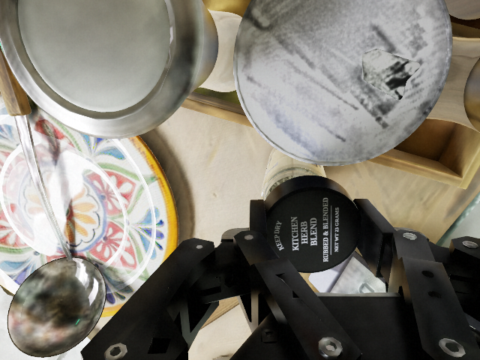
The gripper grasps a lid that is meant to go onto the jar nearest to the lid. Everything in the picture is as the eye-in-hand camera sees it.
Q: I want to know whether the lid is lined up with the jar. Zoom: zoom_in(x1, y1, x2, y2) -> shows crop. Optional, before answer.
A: zoom_in(220, 110, 390, 280)
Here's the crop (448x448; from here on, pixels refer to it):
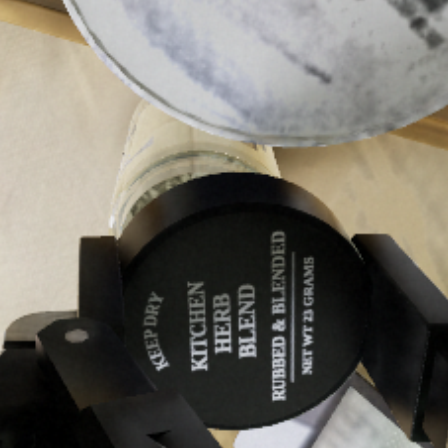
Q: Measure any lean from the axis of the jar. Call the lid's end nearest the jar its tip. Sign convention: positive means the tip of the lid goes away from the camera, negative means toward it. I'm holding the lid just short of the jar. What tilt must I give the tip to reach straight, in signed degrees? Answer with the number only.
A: 4
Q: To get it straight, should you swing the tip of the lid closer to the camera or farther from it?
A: farther
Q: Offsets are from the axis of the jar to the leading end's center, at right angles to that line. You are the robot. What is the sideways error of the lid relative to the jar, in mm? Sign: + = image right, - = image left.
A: +6 mm
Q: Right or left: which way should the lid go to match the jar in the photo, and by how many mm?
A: Left, 6 mm
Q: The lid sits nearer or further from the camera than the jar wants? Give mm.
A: Nearer, 9 mm.
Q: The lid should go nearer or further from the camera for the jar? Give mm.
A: Further, 9 mm.
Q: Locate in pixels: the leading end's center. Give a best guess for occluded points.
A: (228, 286)
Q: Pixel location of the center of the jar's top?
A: (199, 250)
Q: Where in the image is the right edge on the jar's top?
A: (292, 245)
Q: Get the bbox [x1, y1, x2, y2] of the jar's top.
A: [111, 166, 291, 329]
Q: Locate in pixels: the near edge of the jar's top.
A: (193, 164)
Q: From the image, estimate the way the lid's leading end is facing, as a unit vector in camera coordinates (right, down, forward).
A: [0.02, -0.39, 0.92]
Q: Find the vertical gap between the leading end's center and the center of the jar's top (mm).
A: 39
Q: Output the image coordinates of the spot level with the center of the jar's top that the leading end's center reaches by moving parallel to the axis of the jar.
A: (221, 214)
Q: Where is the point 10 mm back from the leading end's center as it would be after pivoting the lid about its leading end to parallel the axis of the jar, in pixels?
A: (231, 310)
